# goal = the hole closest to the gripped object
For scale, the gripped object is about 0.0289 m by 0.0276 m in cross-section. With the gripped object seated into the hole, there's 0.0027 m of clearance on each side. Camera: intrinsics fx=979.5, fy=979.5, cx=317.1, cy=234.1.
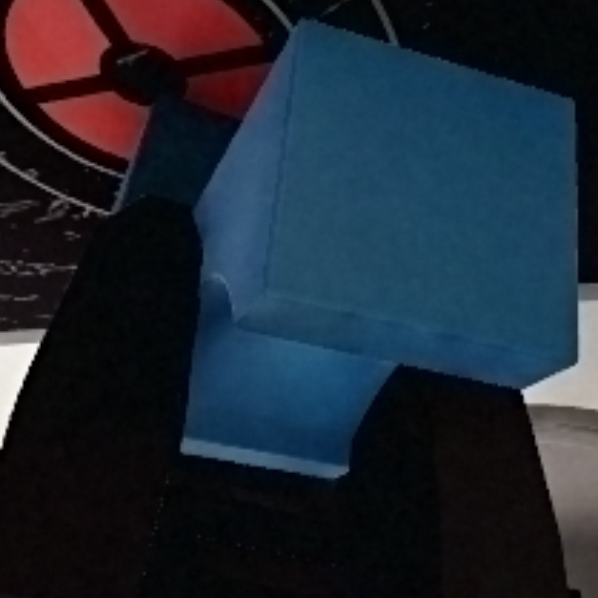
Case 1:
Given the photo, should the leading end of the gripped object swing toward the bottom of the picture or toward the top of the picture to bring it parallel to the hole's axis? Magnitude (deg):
down, 8.7°
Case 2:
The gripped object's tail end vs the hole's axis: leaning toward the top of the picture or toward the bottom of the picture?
down
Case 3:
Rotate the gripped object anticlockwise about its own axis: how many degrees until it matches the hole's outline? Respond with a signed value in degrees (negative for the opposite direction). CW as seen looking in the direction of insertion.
-5.2
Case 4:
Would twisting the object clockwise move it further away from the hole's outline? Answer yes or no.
No
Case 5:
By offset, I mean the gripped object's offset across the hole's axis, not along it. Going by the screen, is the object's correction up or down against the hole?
The correction is up on the screen.
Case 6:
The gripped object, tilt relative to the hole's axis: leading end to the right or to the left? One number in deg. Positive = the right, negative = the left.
1.5
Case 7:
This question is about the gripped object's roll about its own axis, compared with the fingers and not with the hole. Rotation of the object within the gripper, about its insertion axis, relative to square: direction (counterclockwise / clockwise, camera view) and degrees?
counterclockwise, 3.2°
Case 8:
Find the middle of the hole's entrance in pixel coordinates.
(240, 376)
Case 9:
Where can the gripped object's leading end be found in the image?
(248, 367)
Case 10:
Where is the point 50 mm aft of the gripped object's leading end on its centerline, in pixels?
(385, 235)
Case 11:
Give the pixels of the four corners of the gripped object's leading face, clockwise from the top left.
(165, 257), (350, 299), (333, 480), (131, 445)
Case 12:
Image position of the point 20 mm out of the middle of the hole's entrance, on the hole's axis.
(285, 318)
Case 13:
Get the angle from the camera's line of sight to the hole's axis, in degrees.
29.1°
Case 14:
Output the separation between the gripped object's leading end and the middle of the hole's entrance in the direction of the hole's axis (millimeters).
7.4 mm
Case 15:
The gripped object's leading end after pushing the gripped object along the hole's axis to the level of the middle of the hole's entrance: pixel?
(233, 386)
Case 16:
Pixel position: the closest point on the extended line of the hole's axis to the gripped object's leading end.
(256, 356)
